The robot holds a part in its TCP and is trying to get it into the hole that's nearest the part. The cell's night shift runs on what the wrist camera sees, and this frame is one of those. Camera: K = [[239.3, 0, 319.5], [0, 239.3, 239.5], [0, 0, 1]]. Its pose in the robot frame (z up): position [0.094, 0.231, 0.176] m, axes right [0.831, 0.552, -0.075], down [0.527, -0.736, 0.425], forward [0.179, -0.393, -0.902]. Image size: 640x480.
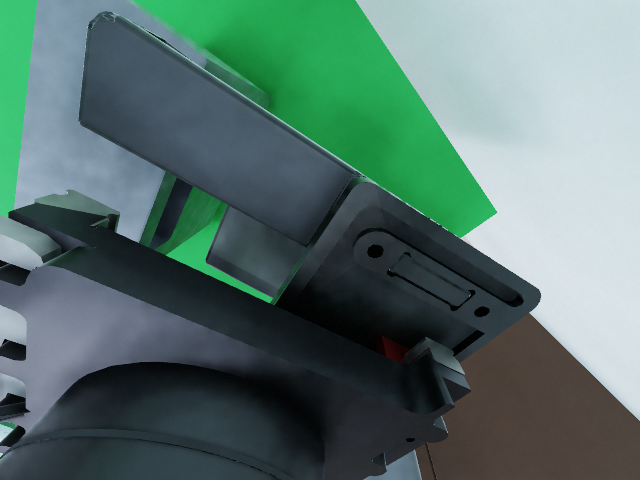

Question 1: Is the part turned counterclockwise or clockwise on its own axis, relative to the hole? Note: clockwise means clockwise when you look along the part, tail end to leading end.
Counterclockwise

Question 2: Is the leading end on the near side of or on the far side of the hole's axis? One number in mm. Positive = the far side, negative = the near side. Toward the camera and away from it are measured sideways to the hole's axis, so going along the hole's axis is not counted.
+17

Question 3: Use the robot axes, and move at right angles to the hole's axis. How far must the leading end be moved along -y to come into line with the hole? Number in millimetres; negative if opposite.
-5

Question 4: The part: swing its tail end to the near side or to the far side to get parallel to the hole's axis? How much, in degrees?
Far side, 2 degrees

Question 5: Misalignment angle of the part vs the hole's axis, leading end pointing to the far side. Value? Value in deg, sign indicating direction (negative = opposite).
+2

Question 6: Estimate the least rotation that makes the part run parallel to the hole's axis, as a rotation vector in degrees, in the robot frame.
[0, 1, -3]

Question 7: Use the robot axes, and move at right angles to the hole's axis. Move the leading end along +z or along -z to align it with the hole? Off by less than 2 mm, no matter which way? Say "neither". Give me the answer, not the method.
+z

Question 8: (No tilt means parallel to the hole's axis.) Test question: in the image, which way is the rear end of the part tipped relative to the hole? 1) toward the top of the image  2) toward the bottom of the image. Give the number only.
1

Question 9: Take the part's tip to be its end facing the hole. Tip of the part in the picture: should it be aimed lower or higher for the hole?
higher

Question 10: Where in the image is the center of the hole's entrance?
[183, 187]

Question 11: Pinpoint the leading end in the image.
[229, 208]

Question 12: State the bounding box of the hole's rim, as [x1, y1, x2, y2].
[145, 109, 224, 255]

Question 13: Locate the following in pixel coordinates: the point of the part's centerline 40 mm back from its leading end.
[288, 242]

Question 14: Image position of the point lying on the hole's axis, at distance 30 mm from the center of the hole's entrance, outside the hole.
[236, 219]

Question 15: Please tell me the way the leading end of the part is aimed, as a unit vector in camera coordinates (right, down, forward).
[-0.85, -0.50, -0.14]

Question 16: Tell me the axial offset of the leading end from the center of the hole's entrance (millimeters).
21 mm

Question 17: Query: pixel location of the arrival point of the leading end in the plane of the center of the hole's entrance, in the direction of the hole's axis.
[196, 188]

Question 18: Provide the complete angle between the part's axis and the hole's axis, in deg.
3 degrees
